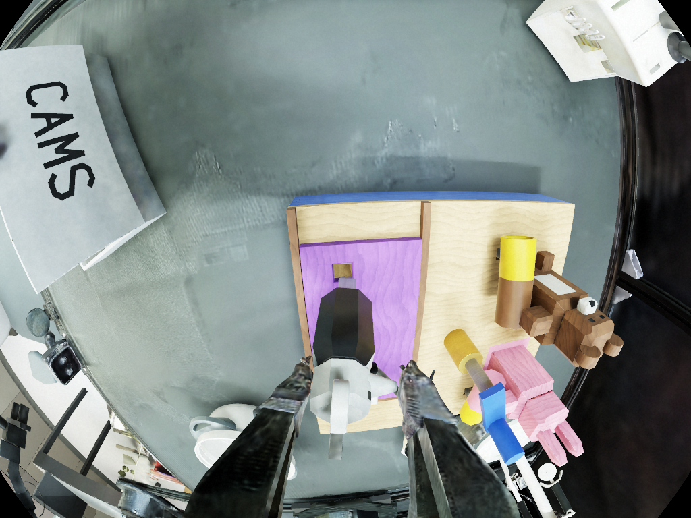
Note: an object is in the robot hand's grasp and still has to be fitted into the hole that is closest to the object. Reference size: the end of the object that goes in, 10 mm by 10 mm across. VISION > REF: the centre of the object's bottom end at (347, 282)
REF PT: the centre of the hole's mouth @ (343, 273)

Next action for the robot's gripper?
Swing the object's rear end 8° to the right and 7° toward the viewer, pivoting on its leading end. Turn it 6° anticlockwise, as seen from its rear end. Move the object 1 mm to the left and 5 mm toward the viewer. Then guide it straight in.
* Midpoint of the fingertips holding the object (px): (356, 361)
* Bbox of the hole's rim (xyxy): [332, 263, 353, 282]
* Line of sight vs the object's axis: 34°
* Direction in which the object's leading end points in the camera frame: [0.04, -0.50, 0.87]
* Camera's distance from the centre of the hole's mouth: 16.7 cm
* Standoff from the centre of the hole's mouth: 4 mm
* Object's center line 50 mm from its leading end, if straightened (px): (356, 331)
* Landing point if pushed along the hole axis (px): (346, 279)
